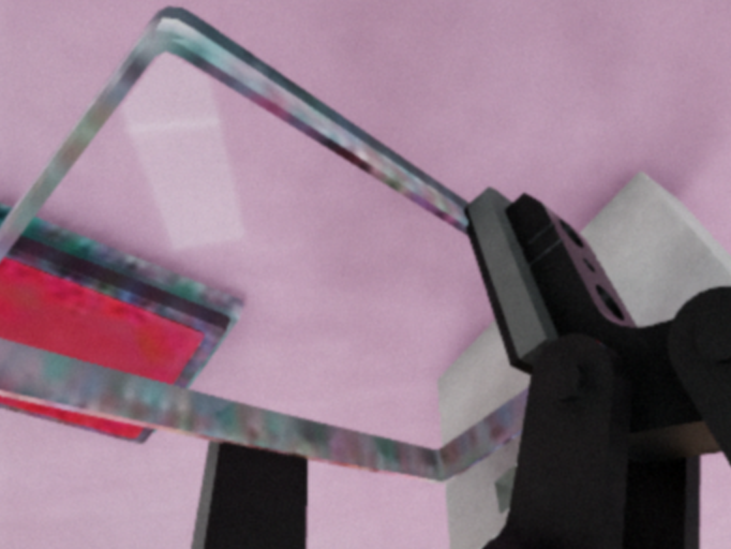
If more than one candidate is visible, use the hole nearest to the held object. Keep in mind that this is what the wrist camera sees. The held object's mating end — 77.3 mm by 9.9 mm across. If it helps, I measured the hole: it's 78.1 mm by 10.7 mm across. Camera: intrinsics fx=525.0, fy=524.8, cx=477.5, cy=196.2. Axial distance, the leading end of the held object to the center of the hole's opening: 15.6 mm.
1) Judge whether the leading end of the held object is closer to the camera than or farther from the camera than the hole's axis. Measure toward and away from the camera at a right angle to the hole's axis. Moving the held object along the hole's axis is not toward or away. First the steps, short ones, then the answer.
Leading end at (535, 405), hole at (579, 427)
Gap along the axis ≈ 15.6 mm
Pushed straight in, it lands at (573, 423)
Its miss has a component of 7.7 px farther from the camera
Scale that way ≈ 2.4 px/mm
Offset = 7.7 / 2.4 = 3.2 mm
So: Farther

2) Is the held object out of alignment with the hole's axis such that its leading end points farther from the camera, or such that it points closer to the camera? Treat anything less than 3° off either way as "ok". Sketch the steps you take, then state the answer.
If it were straight, the held object would be seen about 51° from end-on
It's seen about 36° from end-on
Its tail end leans 51 - 36 = 15° closer to the camera, so its leading end points farther from the camera
So: Farther

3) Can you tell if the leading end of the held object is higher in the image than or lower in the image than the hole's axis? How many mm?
0.5 mm higher

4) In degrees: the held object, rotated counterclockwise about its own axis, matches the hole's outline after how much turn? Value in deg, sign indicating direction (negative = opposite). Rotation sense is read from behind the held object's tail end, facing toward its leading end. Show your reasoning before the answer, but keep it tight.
Across its leading end, its midline runs from (441, 470) to (641, 333)
Matched to the hole, that would run from (442, 472) to (640, 330)
So it's rolled about 1° clockwise
So: 1

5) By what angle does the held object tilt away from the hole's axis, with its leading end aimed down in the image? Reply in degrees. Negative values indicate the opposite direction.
0

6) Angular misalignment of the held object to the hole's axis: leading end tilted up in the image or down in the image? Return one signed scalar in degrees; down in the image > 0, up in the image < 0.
0

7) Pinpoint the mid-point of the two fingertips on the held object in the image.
(371, 325)

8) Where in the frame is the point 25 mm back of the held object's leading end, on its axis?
(481, 382)

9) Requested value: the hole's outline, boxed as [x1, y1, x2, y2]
[494, 331, 685, 515]

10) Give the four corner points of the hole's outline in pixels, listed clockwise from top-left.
(494, 482), (668, 331), (685, 360), (499, 515)

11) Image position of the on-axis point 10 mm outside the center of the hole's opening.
(555, 417)

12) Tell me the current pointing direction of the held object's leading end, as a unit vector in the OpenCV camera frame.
[0.63, 0.49, 0.61]

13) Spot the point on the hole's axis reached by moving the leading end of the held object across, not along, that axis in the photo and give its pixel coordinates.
(541, 410)
